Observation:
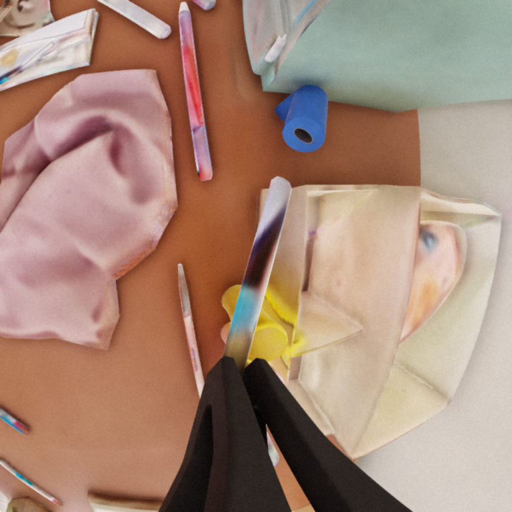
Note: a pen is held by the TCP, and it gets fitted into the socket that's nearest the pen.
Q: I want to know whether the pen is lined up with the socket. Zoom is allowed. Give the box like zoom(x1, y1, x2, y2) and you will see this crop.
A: zoom(180, 110, 390, 320)
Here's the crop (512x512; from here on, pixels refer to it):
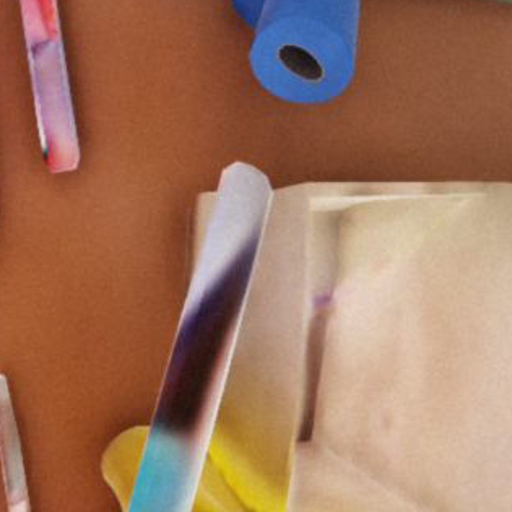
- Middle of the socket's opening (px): x=301, y=62
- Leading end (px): x=251, y=171
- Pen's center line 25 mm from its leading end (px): x=212, y=318
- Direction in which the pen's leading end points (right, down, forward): [0.26, -0.94, 0.22]
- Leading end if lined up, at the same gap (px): x=276, y=179
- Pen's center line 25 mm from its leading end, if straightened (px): x=218, y=299
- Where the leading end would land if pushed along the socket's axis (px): x=280, y=56
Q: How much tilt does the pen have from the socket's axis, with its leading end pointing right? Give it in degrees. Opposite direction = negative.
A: 0
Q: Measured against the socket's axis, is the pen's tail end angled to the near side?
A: No
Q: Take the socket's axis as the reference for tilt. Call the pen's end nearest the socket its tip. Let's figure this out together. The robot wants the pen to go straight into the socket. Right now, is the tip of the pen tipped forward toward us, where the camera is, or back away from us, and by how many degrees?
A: Forward toward us, 15 degrees.
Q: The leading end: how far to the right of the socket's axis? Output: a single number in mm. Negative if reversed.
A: -4
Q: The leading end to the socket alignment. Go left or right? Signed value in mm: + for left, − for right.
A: -4
